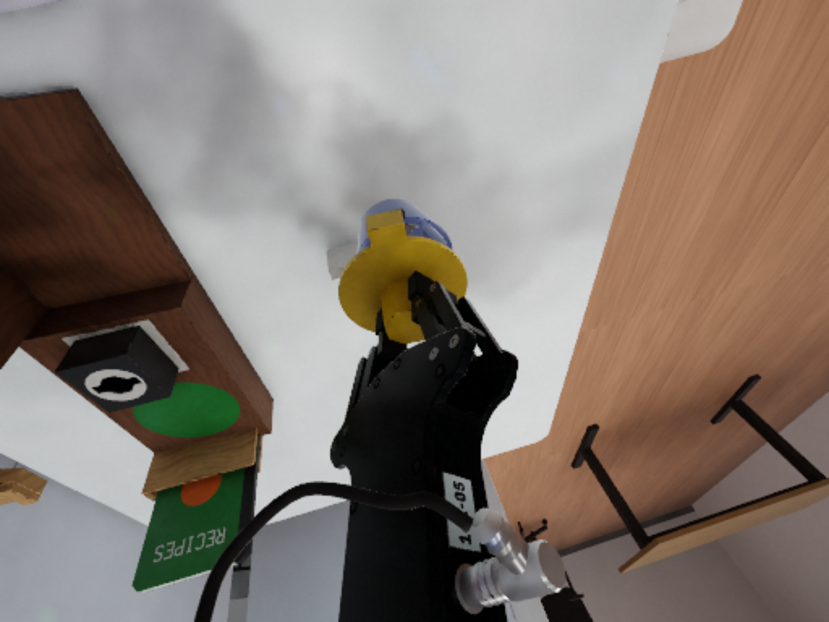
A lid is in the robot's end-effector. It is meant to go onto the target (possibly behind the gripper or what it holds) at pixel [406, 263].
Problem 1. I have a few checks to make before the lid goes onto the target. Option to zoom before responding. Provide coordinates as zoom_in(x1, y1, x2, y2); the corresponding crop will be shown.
zoom_in(240, 40, 550, 350)
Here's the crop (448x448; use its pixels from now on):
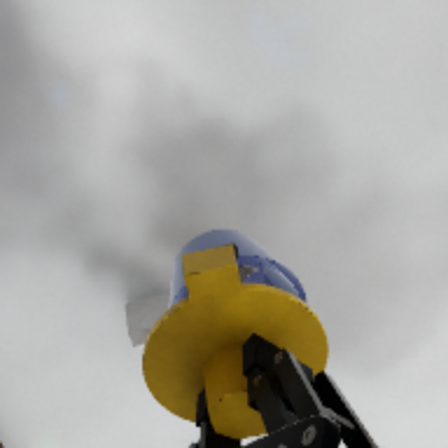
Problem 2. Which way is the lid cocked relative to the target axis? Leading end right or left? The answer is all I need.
Right
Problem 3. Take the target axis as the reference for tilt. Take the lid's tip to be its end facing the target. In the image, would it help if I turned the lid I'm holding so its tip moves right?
No
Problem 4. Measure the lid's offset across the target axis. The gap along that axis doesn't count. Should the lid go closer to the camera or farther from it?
Farther
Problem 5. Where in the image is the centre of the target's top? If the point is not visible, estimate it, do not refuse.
(239, 322)
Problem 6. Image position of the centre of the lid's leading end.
(233, 345)
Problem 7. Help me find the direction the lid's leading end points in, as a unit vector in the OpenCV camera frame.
[-0.14, -0.72, 0.68]
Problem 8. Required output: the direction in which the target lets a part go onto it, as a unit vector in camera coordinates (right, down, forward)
[-0.24, -0.65, 0.72]
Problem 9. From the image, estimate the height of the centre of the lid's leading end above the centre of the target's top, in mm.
41.1 mm
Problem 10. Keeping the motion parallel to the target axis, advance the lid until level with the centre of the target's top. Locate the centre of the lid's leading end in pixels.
(213, 291)
